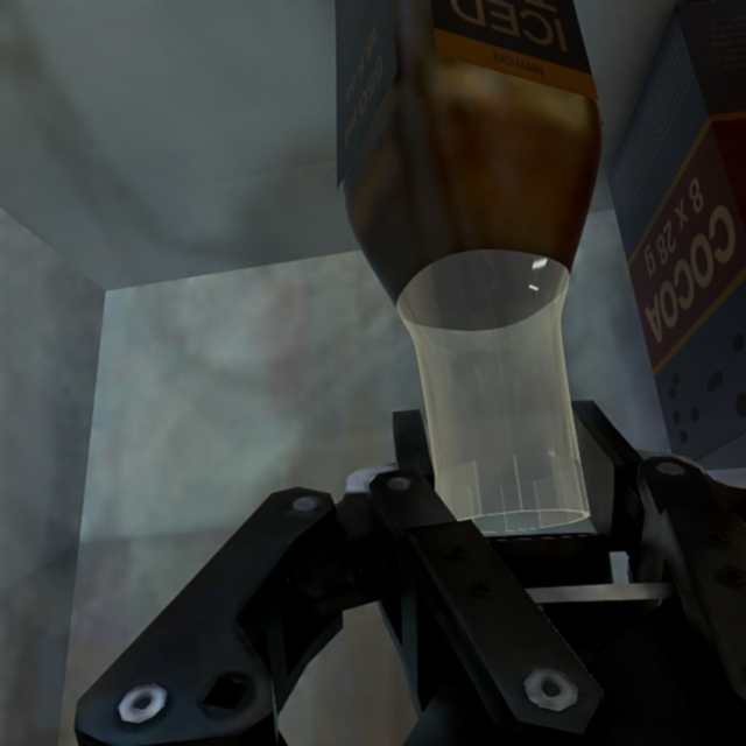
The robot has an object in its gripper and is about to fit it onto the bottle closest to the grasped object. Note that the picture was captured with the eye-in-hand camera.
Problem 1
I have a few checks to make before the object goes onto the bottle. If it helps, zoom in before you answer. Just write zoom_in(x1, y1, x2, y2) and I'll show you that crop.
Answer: zoom_in(360, 440, 650, 730)
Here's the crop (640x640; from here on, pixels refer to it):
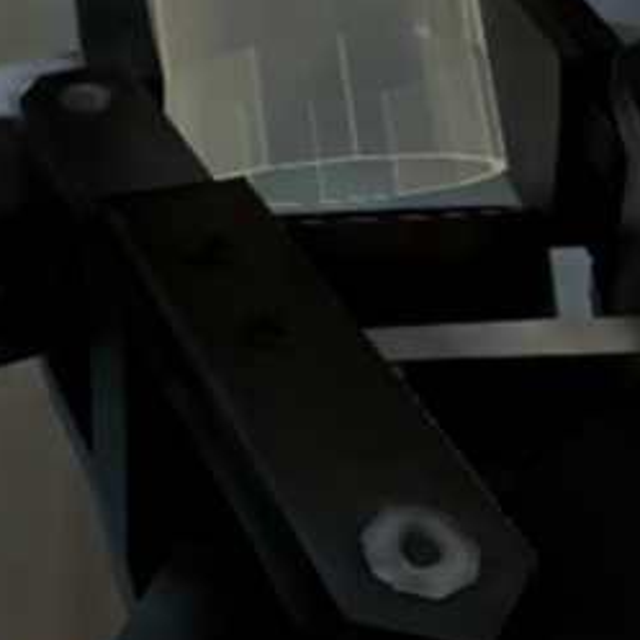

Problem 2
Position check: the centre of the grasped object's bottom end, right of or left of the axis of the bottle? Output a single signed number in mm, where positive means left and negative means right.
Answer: 0.4

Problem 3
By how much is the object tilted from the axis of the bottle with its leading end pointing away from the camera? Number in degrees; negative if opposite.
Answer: -8

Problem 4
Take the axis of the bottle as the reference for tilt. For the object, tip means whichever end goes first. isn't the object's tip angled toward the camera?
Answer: yes

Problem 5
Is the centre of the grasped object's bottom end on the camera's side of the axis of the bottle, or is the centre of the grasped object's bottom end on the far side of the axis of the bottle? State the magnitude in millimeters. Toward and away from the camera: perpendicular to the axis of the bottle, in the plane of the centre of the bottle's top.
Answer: Unclear from this view: probably between 6.0 mm to the camera's side and 4.0 mm to the far side. I'd look again from closer, or from another side.

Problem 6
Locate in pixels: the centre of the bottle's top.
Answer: (338, 183)

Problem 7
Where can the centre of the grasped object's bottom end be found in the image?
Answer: (338, 214)

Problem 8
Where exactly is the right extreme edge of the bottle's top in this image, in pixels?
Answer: (509, 168)

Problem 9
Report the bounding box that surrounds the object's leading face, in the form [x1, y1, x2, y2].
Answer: [145, 203, 541, 225]

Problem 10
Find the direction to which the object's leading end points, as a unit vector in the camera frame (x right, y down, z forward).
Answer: [-0.05, -0.97, 0.23]

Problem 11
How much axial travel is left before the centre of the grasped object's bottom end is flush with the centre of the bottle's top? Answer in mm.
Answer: 3.4 mm

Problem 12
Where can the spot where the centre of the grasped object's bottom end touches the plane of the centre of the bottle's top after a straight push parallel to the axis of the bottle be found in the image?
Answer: (333, 181)
